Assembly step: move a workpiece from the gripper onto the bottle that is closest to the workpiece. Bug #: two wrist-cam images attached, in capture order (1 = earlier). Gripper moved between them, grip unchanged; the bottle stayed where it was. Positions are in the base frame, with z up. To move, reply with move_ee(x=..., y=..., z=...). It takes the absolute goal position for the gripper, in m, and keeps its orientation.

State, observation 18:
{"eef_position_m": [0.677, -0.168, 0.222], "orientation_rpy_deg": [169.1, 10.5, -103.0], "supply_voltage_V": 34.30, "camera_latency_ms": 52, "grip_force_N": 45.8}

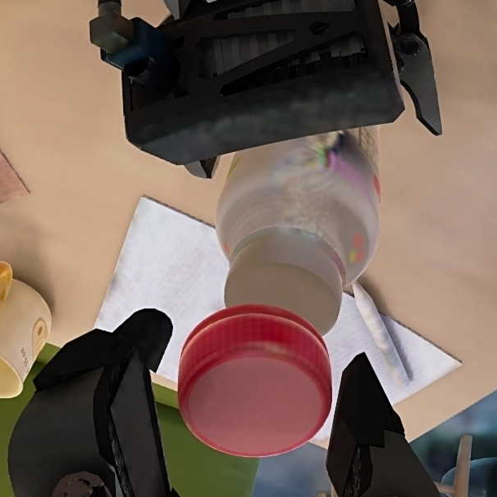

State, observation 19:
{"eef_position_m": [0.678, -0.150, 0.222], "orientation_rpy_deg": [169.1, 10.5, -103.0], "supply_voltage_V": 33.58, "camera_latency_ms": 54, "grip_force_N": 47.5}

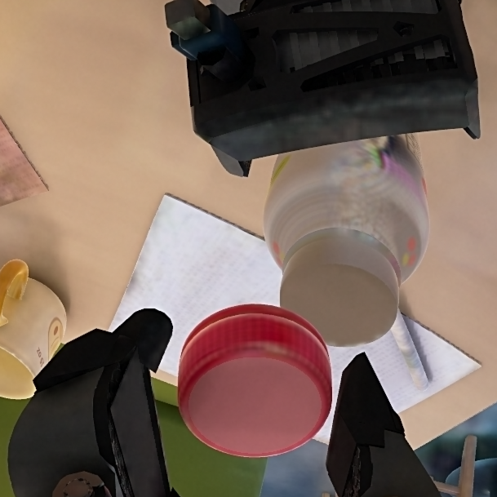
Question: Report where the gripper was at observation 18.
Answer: [0.677, -0.168, 0.222]
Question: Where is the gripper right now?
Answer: [0.678, -0.150, 0.222]
